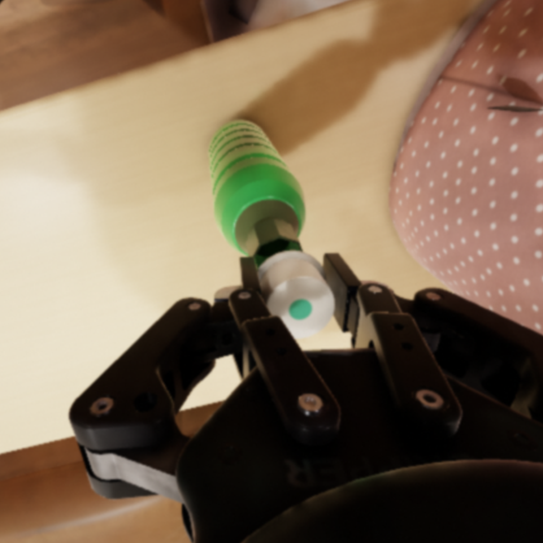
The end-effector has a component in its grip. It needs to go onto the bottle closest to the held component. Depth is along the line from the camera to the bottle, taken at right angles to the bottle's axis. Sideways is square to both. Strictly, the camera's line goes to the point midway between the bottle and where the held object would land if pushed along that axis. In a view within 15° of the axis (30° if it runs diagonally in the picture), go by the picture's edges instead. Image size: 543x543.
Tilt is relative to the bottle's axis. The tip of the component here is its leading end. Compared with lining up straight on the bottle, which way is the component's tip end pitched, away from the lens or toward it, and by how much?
Away from the lens, 10.6°
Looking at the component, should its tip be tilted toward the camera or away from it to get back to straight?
toward
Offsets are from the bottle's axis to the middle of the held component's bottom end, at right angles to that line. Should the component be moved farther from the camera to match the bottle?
No
